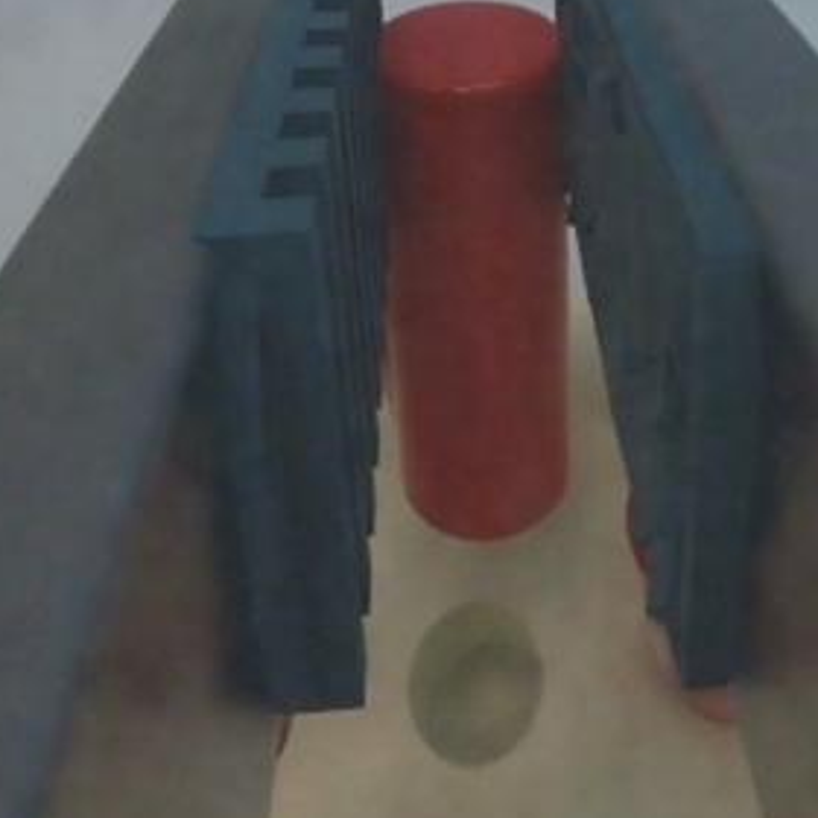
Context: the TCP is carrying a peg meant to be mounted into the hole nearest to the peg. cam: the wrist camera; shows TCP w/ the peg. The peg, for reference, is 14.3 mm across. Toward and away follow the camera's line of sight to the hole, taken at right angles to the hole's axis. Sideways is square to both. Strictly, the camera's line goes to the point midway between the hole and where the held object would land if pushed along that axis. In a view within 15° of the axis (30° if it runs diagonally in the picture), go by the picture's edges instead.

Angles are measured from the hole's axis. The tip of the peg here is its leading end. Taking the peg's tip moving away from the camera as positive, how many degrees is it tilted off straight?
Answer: -11°

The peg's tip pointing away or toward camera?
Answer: toward
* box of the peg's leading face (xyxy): [401, 402, 571, 546]
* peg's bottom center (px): [486, 468]
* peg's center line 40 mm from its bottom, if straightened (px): [360, 162]
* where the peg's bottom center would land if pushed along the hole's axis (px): [551, 629]
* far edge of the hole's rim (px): [444, 612]

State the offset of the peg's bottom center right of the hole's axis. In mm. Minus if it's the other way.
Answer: 9.2

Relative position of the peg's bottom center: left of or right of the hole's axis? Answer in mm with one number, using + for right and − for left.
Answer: 9.2

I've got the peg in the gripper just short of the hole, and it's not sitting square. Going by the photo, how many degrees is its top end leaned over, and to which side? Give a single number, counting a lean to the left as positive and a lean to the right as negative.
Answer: -16°
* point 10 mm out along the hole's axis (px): [453, 642]
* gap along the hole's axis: 36.2 mm
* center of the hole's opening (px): [473, 678]
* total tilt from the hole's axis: 19 deg
